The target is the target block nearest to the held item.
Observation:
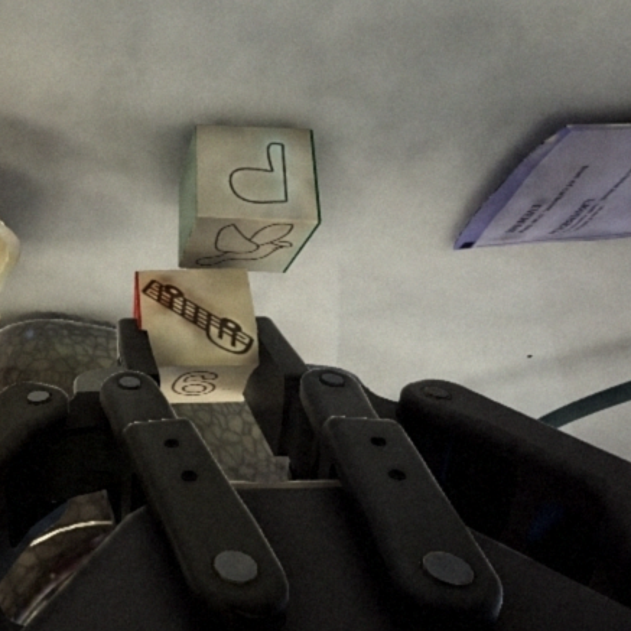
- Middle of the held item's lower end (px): (186, 293)
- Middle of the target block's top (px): (243, 247)
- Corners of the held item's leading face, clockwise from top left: (134, 270), (247, 266), (231, 314), (133, 317)
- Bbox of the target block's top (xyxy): [177, 216, 322, 274]
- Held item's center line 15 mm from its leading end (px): (190, 339)
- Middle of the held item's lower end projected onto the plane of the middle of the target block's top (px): (185, 274)
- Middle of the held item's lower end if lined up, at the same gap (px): (245, 267)
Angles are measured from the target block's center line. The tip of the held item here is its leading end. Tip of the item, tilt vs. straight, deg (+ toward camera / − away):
-4°
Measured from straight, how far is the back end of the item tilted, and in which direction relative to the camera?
4°, toward the camera
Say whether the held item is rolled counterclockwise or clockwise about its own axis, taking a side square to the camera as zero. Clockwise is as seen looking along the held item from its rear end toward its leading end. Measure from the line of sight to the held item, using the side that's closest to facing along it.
Clockwise
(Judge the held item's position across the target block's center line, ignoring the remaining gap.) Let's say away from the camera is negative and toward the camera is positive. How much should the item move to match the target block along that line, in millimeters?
+16 mm
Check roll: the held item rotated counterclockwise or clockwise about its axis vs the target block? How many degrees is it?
4° counterclockwise
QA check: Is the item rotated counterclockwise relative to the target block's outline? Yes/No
Yes
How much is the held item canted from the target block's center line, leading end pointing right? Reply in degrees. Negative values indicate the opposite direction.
-4
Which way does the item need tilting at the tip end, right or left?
Right
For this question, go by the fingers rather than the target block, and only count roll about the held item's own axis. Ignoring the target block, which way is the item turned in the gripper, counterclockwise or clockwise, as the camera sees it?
It's turned counterclockwise in the gripper.
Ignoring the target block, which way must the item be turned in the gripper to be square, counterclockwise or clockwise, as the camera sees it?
It must be turned clockwise in the gripper.
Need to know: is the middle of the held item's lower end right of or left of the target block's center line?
Left
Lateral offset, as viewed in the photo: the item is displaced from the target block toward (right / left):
Left
